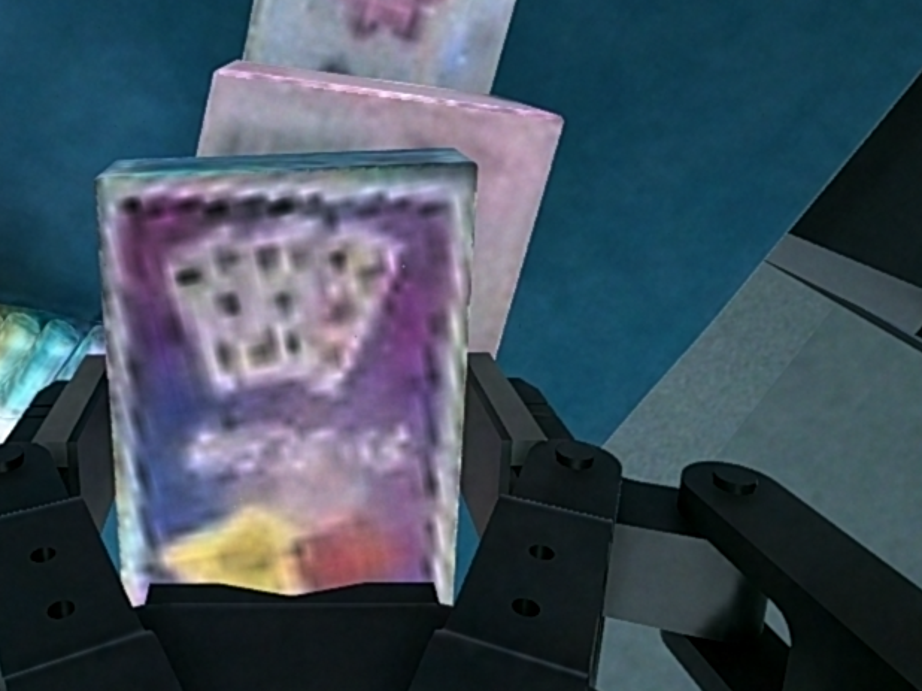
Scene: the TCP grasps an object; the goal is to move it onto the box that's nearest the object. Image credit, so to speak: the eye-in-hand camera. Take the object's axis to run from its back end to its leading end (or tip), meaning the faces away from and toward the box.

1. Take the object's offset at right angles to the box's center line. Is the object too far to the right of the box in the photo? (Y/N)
N
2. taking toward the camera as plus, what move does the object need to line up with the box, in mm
+9.6 mm
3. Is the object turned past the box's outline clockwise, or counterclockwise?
counterclockwise
